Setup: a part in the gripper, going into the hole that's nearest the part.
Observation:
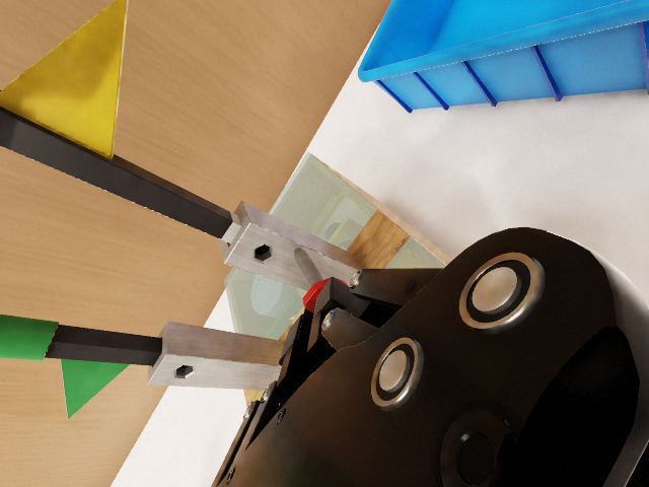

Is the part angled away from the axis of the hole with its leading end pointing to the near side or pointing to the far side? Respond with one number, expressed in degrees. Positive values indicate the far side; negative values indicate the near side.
-3
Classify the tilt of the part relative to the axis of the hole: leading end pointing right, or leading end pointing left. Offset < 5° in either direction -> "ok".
ok
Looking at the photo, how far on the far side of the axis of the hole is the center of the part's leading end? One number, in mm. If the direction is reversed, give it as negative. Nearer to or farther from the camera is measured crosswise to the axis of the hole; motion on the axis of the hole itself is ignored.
+5
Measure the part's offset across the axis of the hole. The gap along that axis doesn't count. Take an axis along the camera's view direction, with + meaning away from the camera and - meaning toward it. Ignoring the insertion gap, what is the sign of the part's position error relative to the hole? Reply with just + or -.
+
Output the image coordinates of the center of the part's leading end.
(297, 250)
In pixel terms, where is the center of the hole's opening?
(263, 253)
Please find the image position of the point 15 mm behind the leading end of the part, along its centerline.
(311, 273)
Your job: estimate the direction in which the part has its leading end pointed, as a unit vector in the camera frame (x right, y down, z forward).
[-0.41, -0.56, 0.72]
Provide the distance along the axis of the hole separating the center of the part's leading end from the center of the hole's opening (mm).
2 mm
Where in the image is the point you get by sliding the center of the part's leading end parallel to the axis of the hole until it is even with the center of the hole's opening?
(296, 248)
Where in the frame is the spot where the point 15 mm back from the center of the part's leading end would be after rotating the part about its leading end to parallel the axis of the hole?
(310, 272)
